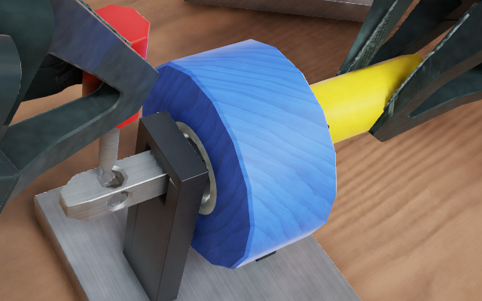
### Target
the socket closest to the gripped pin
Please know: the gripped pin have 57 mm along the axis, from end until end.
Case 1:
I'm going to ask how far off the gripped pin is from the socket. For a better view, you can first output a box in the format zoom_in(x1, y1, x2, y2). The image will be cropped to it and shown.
zoom_in(60, 110, 170, 220)
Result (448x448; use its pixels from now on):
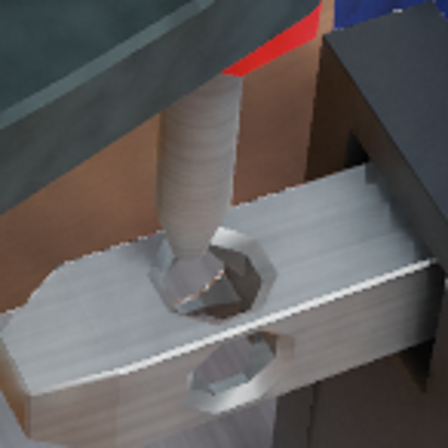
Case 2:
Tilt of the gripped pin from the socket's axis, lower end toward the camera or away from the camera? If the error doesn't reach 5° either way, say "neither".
neither
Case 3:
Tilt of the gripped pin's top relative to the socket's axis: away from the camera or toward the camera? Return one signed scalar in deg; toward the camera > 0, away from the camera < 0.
-1
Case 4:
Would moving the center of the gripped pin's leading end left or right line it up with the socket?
right
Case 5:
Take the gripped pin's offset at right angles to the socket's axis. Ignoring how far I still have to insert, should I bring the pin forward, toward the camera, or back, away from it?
I should bring it back.
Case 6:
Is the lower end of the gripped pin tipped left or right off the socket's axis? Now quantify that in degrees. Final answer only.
0°
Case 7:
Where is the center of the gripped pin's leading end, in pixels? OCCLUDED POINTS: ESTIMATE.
(187, 250)
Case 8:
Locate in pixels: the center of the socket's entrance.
(213, 274)
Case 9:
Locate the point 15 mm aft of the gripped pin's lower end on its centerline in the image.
(198, 116)
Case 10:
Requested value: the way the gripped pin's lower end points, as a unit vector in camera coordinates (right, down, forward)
[-0.19, 0.65, 0.74]
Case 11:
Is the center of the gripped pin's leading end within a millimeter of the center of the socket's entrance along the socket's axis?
no
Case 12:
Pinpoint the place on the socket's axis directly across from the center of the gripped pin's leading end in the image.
(217, 234)
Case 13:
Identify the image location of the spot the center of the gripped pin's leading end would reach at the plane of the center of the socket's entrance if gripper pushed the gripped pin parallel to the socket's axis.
(184, 290)
